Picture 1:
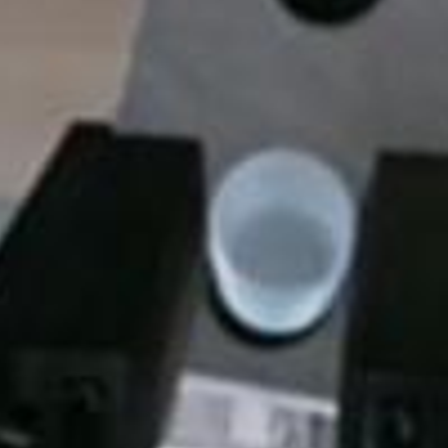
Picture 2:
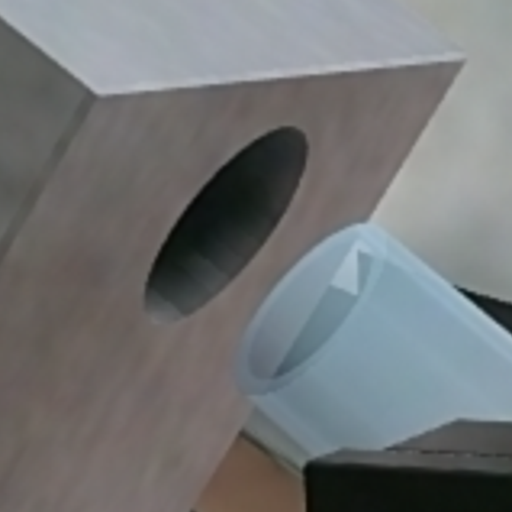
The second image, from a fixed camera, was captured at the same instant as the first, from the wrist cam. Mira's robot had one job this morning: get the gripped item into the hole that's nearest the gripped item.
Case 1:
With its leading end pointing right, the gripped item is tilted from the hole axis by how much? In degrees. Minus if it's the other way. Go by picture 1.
-4
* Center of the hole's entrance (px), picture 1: [269, 277]
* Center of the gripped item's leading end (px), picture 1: [279, 266]
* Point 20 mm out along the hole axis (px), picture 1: [258, 252]
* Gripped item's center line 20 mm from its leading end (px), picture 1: [281, 239]
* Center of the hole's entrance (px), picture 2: [226, 226]
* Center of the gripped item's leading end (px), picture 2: [310, 310]
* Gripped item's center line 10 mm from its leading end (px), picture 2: [410, 396]
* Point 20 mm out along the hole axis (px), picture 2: [434, 392]
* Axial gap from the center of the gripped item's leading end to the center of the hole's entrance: 10 mm
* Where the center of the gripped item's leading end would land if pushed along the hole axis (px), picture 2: [212, 231]
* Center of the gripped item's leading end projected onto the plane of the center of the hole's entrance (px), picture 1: [283, 277]
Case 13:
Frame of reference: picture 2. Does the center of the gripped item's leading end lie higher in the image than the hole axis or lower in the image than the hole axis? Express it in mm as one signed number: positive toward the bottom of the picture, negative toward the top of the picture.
1
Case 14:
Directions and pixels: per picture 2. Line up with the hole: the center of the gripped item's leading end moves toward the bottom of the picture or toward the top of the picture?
Up
